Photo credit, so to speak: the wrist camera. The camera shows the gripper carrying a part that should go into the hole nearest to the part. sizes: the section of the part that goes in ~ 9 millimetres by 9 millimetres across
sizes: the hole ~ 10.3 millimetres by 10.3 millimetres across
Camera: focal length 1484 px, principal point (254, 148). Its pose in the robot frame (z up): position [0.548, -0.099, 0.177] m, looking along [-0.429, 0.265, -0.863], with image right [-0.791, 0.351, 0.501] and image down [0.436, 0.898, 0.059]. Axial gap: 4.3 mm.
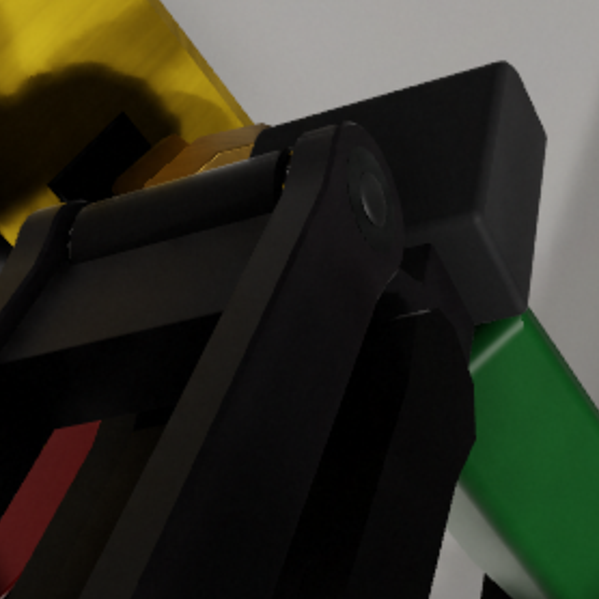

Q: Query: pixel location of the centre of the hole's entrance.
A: (118, 187)
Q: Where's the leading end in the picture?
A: (156, 182)
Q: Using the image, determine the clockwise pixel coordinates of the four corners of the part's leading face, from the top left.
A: (106, 181), (163, 131), (204, 183), (149, 232)
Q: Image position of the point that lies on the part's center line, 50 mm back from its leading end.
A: (388, 365)
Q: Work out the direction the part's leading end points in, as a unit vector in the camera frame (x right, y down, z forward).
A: [-0.42, -0.27, 0.87]
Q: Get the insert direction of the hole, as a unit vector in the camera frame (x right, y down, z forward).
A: [-0.50, -0.06, 0.86]
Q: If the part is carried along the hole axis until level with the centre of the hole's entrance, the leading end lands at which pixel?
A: (139, 179)
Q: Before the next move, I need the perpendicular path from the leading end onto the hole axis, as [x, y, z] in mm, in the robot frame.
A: [2.6, -0.4, 0.0]
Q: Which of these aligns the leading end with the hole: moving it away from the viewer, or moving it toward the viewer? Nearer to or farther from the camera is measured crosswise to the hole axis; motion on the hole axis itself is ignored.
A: Toward
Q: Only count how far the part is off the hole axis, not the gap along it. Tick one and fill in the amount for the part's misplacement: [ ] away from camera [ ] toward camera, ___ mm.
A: Away from camera, 2 mm
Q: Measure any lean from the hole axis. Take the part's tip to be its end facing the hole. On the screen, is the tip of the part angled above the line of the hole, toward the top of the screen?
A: Yes
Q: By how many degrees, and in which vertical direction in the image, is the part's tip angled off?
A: 13° up
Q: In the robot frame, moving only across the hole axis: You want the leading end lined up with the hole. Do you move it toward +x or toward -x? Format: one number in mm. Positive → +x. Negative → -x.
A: 3
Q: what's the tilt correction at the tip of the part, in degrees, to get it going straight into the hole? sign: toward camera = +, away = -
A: +2°
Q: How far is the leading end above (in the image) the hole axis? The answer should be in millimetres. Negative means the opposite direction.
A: 1
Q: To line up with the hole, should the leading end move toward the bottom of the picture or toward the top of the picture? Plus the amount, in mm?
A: Down, 1 mm
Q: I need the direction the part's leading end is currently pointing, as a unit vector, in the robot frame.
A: [-0.16, -0.16, -0.98]
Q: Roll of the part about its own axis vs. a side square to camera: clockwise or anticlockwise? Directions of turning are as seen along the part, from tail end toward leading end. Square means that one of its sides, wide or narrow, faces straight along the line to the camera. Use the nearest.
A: Clockwise
